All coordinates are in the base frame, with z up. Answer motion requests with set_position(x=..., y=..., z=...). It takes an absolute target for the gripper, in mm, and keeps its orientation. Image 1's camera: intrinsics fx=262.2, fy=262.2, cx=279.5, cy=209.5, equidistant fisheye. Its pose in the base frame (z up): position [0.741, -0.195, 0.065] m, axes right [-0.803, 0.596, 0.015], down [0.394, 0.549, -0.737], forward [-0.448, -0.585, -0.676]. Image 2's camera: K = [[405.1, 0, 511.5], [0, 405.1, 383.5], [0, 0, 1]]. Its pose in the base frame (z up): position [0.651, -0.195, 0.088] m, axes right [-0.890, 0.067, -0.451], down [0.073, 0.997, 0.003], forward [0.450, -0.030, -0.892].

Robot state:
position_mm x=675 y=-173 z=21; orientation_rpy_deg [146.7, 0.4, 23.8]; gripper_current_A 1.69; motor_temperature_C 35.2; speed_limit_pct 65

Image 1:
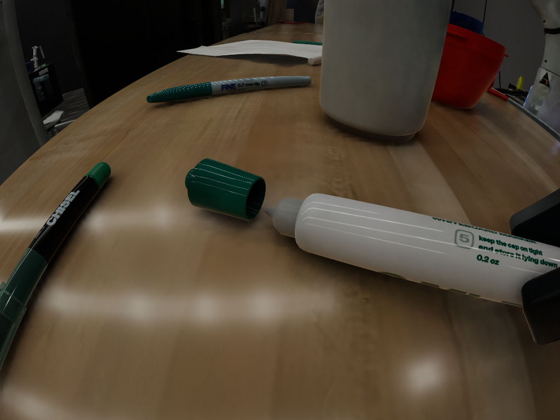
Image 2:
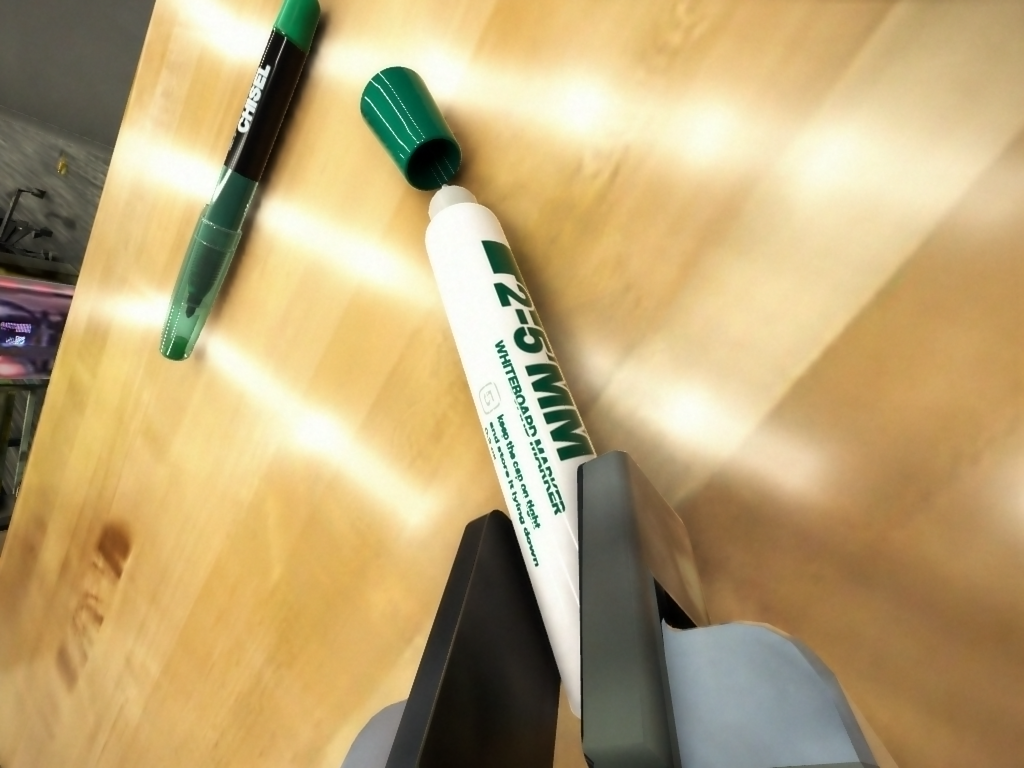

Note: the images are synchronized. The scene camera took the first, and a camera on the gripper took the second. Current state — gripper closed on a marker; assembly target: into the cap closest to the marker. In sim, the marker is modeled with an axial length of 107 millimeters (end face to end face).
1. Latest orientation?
[146.7, 0.4, 23.8]
